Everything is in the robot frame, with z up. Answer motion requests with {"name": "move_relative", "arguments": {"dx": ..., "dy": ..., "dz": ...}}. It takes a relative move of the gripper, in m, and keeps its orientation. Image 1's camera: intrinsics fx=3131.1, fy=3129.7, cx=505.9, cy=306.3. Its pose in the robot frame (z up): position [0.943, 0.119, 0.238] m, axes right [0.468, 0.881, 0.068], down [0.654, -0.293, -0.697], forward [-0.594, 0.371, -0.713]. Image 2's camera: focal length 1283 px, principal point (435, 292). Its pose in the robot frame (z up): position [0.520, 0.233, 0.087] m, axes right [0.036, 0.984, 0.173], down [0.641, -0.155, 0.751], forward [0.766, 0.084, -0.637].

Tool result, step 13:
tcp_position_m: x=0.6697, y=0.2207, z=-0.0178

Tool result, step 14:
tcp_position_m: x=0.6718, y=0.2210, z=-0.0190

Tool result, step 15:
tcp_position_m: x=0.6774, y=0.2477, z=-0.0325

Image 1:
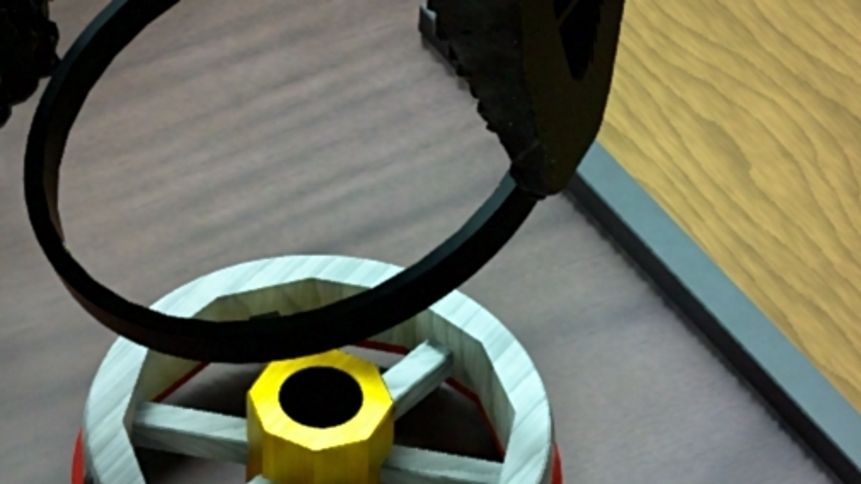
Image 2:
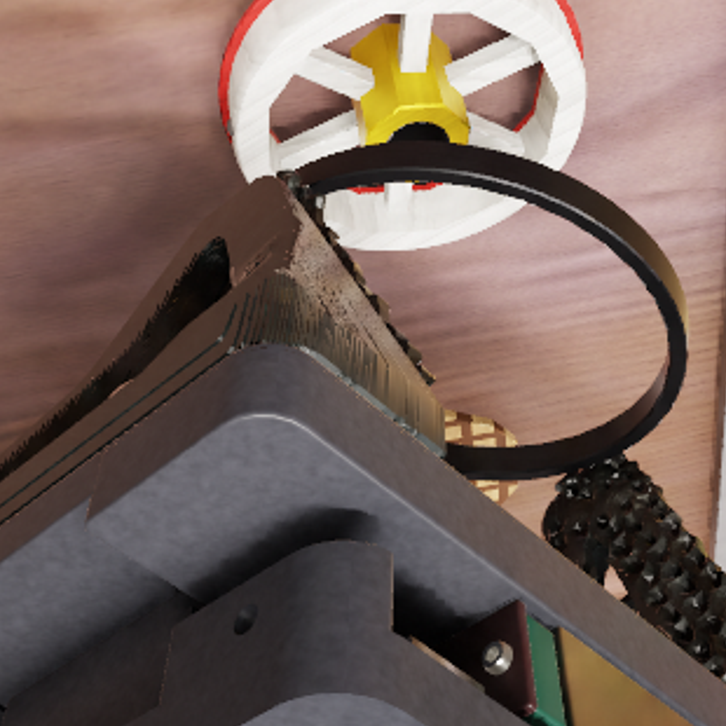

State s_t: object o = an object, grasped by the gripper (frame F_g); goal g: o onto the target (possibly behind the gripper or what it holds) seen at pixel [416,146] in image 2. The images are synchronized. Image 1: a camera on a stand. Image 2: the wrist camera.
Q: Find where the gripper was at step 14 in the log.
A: x=0.6718, y=0.2210, z=-0.0190
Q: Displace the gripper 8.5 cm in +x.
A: {"name": "move_relative", "arguments": {"dx": 0.0850, "dy": 0.0000, "dz": 0.0000}}
